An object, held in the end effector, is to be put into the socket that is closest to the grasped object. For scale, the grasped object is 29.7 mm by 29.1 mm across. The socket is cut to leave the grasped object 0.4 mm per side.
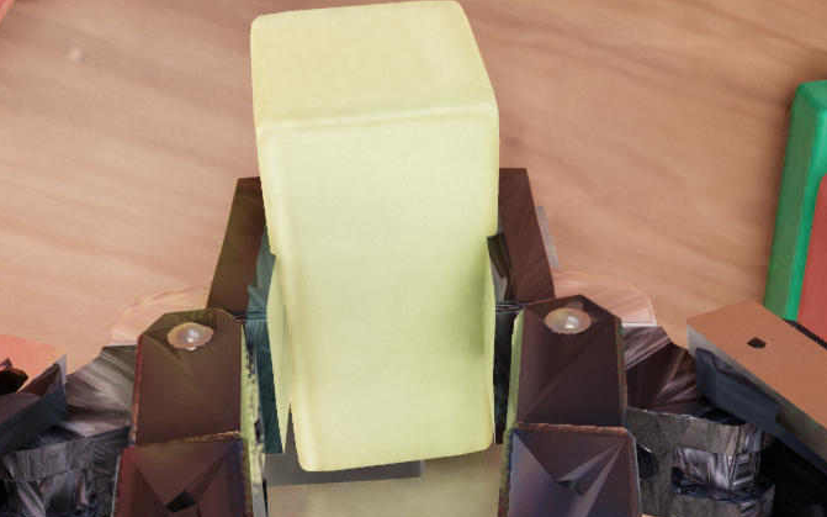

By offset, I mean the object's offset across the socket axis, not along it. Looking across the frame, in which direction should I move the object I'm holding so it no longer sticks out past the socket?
To the left.
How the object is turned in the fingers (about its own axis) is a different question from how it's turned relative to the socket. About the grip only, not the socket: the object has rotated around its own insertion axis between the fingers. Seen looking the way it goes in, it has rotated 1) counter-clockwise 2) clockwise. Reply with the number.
1
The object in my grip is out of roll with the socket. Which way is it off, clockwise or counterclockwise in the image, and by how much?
Counterclockwise, by 5°.
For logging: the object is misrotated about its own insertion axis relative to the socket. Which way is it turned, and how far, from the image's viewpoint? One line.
counterclockwise 5 degrees
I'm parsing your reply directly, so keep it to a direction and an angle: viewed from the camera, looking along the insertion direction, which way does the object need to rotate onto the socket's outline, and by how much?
clockwise 5°
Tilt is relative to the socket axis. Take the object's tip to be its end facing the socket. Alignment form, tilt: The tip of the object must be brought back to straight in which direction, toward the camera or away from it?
The tip must be brought back 7° toward the camera.
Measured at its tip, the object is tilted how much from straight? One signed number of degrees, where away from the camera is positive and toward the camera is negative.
+7°
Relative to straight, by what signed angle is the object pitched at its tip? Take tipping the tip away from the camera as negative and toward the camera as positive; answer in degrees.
-7°
